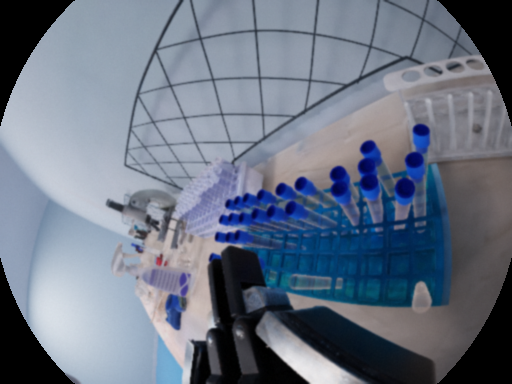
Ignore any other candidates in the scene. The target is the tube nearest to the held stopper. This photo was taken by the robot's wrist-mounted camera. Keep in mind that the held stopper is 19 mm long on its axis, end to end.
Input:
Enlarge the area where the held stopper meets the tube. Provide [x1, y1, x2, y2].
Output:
[220, 240, 320, 340]
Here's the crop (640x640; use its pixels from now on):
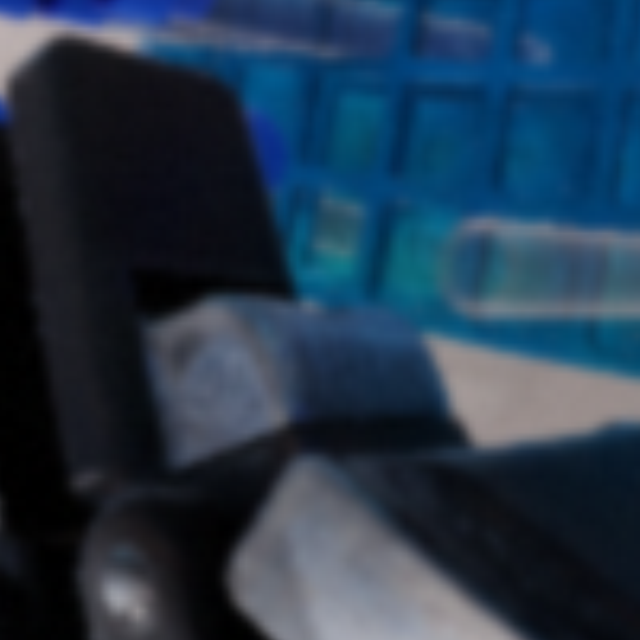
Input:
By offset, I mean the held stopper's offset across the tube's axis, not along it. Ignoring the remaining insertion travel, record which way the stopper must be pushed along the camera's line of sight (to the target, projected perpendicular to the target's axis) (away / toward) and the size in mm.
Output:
Toward, 3.2 mm
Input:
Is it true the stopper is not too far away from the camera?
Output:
No
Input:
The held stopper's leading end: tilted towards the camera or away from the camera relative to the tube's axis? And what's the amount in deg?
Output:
Unclear from this view: somewhere between 1 degree away and 32 degrees away. A closer look or another angle would help.
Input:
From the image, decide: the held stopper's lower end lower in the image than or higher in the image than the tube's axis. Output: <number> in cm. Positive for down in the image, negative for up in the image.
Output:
-0.91
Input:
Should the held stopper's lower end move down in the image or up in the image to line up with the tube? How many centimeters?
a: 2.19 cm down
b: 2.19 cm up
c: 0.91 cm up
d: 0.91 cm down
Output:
d
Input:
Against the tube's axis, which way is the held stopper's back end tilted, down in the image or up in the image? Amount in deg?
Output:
Can't tell exactly from this view: somewhere between 8 degrees up and 22 degrees down. A closer look or another angle would help.
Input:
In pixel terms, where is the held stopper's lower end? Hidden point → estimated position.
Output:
[252, 154]
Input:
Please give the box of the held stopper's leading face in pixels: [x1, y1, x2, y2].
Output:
[216, 105, 291, 202]
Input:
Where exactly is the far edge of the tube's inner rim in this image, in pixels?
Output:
[440, 261]
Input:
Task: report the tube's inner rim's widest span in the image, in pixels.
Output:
81 px
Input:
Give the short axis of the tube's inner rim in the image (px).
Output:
67 px
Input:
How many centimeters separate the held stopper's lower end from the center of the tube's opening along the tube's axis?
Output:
3.47 cm
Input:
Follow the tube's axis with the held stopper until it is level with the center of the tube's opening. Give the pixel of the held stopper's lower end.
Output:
[462, 190]
